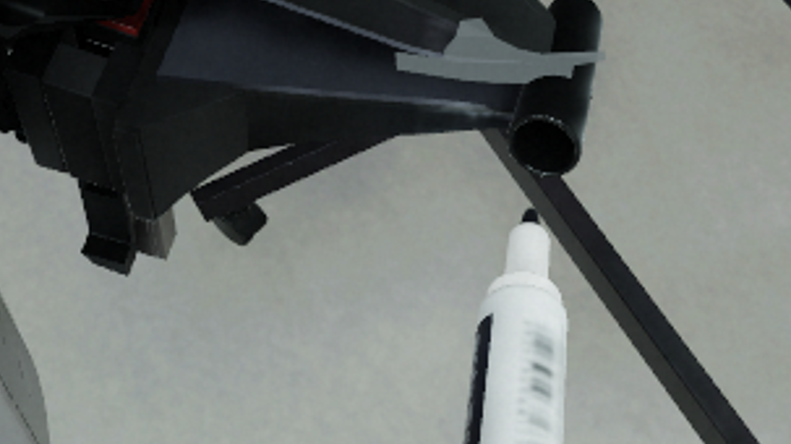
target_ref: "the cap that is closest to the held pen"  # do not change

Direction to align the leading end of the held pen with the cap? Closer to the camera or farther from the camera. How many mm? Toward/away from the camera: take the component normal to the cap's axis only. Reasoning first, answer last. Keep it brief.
Leading end at (531, 210), cap at (543, 148)
Gap along the axis ≈ 13.6 mm
Pushed straight in, it lands at (544, 156)
Its miss has a component of 7.4 px farther from the camera
Scale that way ≈ 4.14 px/mm
Offset = 7.4 / 4.14 = 1.8 mm
Answer: closer, 1.8 mm
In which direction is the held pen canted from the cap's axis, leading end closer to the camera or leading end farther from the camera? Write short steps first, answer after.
If it were straight, the held pen would be seen about 47° from end-on
It's seen about 39° from end-on
Its tail end leans 47 - 39 = 8° closer to the camera, so its leading end points farther from the camera
Answer: farther
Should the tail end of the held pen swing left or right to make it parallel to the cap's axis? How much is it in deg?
left, 6°
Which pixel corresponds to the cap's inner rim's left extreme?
(513, 138)
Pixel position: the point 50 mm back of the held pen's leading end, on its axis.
(514, 427)
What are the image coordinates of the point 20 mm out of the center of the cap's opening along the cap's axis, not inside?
(524, 229)
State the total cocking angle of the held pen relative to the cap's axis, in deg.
10°
